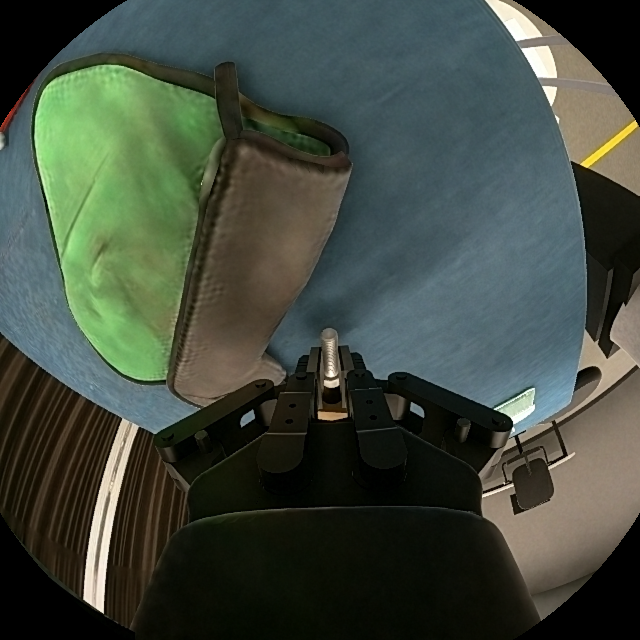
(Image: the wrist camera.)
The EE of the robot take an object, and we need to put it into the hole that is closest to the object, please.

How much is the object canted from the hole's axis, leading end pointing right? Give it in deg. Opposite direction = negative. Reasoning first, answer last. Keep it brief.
Leading end at (331, 378)
30 mm back along its center line: (330, 354)
If it were straight, that would be at (322, 352)
The difference has a component of 6.3 px right
At about 1.63 px/mm, that's 6.3 / 1.63 = 3.9 mm
Its rear end leans asin(3.9 / 30) = 7° that way, so its leading end points left
So: -7

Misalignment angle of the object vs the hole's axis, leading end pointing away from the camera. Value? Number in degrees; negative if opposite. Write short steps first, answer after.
Leading end at (331, 378)
30 mm back along its center line: (330, 354)
If it were straight, that would be at (322, 352)
The difference has a component of 3.6 px closer to the camera
At about 1.24 px/mm, that's 3.6 / 1.24 = 2.9 mm
Its rear end leans asin(2.9 / 30) = 6° that way, so its leading end points farther from the camera
So: 6

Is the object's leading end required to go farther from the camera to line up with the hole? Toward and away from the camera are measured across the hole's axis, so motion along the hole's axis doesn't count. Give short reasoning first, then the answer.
Leading end at (331, 378), hole at (332, 393)
Gap along the axis ≈ 2.3 mm
Pushed straight in, it lands at (332, 380)
Its miss has a component of 12.8 px farther from the camera
Scale that way ≈ 1.19 px/mm
Offset = 12.8 / 1.19 = 10.8 mm
So: no

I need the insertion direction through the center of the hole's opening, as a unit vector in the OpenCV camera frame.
[0.21, 0.71, 0.67]

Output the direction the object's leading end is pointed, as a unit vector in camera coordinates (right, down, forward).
[0.06, 0.68, 0.73]
